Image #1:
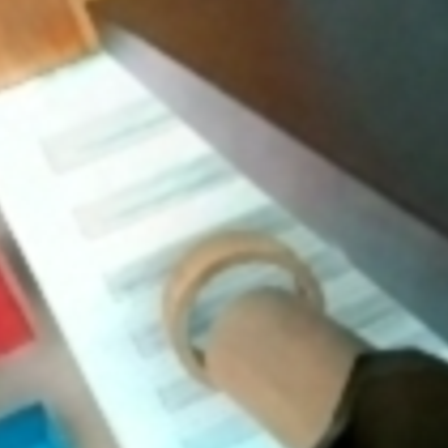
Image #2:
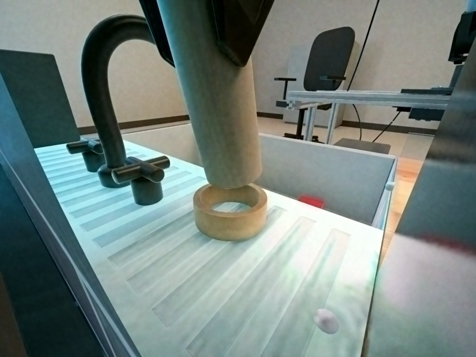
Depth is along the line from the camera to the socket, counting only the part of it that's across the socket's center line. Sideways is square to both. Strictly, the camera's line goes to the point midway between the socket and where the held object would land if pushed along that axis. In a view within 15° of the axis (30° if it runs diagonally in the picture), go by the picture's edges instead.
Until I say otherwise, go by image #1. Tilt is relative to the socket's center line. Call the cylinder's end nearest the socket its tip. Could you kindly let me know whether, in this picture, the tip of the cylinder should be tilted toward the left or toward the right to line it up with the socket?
The tip should be tilted toward the right.

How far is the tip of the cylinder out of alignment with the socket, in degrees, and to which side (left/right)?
12 degrees, left

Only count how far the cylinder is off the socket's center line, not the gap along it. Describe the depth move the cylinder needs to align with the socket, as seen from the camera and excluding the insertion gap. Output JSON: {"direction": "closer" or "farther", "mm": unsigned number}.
{"direction": "farther", "mm": 1.8}
